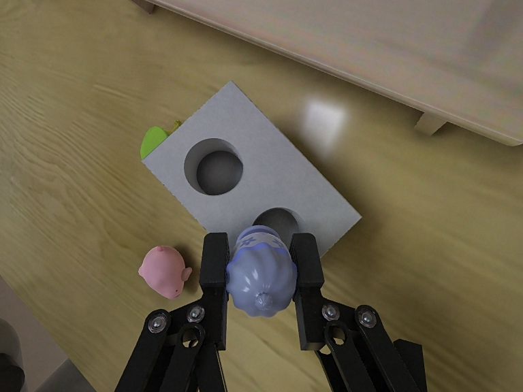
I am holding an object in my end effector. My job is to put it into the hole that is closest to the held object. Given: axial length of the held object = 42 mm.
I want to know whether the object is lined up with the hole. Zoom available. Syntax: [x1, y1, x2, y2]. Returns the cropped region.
[180, 160, 360, 340]
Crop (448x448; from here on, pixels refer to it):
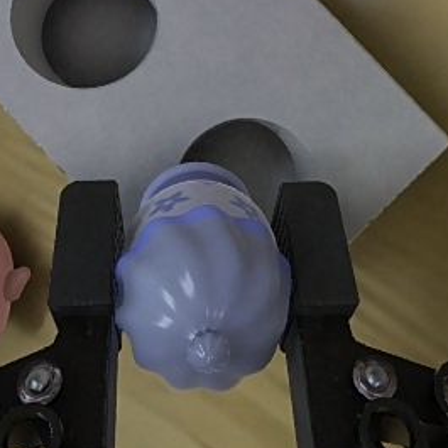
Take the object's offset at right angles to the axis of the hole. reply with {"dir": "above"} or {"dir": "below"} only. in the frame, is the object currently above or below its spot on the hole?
{"dir": "below"}
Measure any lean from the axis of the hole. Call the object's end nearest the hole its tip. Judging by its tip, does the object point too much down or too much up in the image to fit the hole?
up
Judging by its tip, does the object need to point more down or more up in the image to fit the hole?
down
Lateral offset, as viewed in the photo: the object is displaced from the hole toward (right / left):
Left
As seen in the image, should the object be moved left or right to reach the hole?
Right
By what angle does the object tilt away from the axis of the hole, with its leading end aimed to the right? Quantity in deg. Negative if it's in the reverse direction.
-1
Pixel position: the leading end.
[196, 216]
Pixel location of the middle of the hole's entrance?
[247, 191]
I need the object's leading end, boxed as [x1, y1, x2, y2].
[138, 161, 253, 269]
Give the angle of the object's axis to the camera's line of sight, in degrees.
22°
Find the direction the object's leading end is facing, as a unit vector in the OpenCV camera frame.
[-0.04, -0.18, 0.98]
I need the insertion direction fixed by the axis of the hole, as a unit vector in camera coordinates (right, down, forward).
[-0.03, 0.05, 1.00]
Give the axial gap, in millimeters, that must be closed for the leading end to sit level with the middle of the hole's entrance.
Hard to tell from nearly end-on: about 2 to 15 mm. A side view would help.
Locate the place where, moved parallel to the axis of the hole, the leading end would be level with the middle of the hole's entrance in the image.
[196, 212]
